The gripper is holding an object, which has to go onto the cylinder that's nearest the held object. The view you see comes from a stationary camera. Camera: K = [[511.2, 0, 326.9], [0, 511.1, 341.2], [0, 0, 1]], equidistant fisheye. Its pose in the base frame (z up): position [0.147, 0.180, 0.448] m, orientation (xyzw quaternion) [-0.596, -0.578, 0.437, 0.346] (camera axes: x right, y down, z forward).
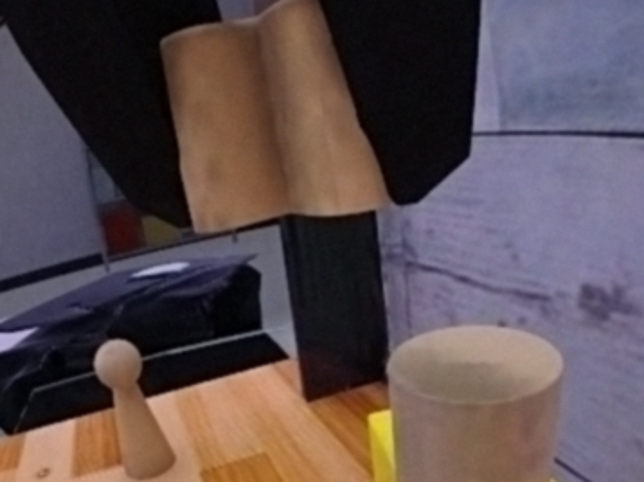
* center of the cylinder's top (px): [475, 357]
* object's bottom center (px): [312, 202]
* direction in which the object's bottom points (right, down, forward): [0.18, 0.90, 0.40]
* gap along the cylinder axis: 2.68 cm
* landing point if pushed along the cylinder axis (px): [335, 378]

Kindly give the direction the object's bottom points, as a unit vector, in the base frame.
[-0.03, 0.05, -1.00]

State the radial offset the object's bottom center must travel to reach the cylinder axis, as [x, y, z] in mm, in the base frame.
[-2.8, 22.3, 0.0]

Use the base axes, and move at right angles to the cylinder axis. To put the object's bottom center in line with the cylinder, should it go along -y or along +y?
+y

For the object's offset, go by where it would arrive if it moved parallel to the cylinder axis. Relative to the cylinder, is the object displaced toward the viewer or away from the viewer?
Toward the viewer

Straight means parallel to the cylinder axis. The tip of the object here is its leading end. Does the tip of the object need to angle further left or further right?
Further left

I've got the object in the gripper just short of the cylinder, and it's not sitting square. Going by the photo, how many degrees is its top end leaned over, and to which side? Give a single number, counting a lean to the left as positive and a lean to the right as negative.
3°

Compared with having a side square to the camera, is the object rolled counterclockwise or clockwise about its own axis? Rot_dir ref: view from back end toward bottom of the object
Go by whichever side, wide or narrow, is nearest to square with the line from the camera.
clockwise

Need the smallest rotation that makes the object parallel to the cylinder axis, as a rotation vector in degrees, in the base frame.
[-3, -2, 0]

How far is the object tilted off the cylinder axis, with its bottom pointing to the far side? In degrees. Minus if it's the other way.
2

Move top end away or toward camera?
away

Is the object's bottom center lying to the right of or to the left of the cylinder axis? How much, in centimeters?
left, 2.21 cm

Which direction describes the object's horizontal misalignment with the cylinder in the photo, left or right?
Left
